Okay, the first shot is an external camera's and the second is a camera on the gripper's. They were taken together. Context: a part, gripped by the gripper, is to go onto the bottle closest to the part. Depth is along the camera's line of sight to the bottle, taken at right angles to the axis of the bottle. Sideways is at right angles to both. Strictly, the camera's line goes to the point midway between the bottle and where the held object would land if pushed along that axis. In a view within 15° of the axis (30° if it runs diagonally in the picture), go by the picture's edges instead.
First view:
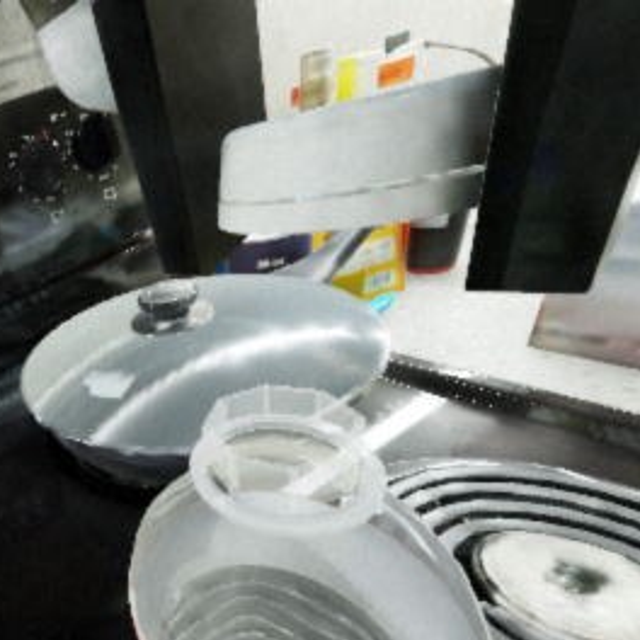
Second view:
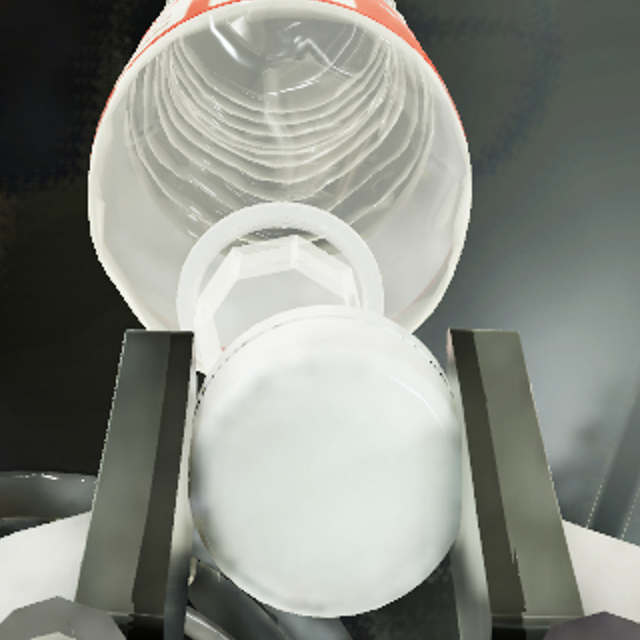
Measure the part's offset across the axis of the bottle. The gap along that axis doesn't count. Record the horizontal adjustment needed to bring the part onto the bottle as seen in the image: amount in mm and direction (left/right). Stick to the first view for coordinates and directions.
6.9 mm left
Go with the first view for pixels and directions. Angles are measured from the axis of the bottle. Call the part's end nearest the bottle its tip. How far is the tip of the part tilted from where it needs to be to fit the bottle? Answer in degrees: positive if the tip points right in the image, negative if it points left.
-2°
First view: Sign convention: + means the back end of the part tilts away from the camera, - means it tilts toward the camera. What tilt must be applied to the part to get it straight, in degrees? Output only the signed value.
-8
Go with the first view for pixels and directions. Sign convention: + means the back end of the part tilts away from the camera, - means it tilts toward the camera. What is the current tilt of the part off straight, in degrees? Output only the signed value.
+8
